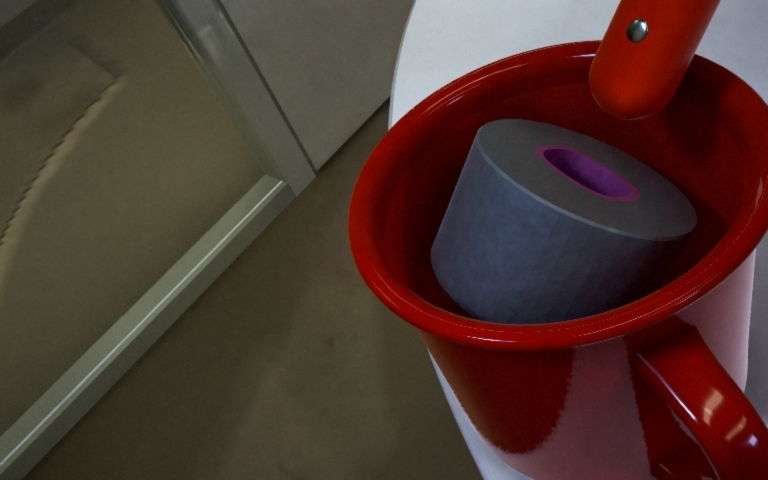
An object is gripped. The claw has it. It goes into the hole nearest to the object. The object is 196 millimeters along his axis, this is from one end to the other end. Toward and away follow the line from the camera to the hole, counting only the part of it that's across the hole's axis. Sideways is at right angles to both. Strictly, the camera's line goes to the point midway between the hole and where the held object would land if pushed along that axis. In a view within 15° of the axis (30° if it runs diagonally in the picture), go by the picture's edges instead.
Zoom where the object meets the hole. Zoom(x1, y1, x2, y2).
zoom(440, 0, 740, 300)
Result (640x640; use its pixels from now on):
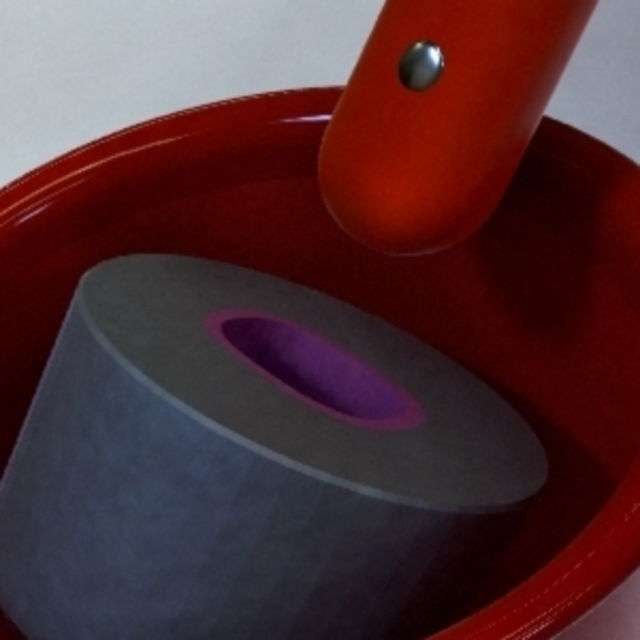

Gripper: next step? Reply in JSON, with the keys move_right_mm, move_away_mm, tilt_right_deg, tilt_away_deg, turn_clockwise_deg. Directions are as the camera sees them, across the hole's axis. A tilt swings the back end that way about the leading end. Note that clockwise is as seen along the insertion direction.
{"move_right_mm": 0.0, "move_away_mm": 1.9, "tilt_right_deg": 0, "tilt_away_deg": -1, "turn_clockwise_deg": 0}

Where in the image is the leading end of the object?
(371, 246)

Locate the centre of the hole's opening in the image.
(313, 366)

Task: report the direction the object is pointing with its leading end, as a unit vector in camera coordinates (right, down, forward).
[-0.28, 0.83, 0.49]

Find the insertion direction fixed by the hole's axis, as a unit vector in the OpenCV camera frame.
[-0.29, 0.82, 0.50]

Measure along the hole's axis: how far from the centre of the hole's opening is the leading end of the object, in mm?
14.6 mm

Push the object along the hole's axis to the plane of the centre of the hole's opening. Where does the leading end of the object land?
(310, 371)

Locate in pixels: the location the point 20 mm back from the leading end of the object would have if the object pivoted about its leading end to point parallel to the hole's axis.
(466, 54)

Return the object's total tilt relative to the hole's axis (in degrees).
1°
